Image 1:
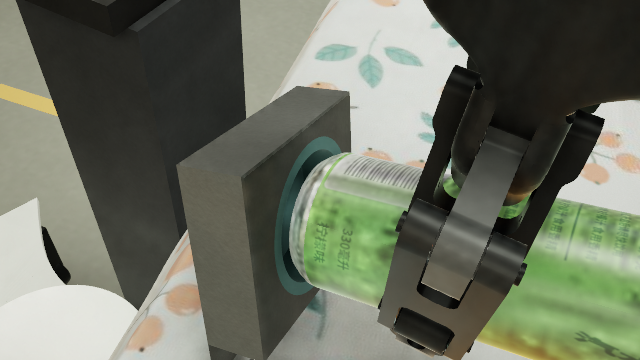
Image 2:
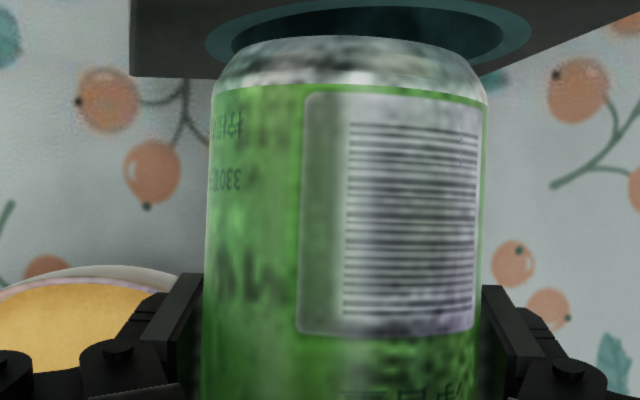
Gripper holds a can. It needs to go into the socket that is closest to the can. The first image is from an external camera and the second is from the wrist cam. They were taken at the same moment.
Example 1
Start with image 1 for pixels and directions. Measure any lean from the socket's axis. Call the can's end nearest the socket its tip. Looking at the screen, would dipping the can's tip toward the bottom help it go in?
Yes

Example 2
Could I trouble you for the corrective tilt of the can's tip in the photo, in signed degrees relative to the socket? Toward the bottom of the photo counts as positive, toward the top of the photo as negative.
+3.5°

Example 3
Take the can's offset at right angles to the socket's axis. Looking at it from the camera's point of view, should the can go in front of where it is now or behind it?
behind

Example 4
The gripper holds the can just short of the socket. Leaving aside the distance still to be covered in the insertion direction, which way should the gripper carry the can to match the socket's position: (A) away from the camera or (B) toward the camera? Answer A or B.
A

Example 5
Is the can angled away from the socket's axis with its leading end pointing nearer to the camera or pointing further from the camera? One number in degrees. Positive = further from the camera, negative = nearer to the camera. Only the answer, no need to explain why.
+1.5
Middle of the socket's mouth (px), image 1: (314, 215)
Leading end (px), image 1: (318, 215)
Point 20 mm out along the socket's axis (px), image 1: (357, 224)
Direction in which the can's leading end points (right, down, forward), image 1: [-0.87, -0.21, 0.43]
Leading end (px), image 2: (350, 63)
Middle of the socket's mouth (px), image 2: (365, 47)
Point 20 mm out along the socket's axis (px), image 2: (367, 138)
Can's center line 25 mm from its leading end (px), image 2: (345, 181)
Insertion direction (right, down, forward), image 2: [-0.02, -1.00, 0.03]
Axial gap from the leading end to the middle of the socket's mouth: 4.6 mm
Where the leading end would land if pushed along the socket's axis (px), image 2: (350, 41)
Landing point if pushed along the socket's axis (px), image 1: (309, 213)
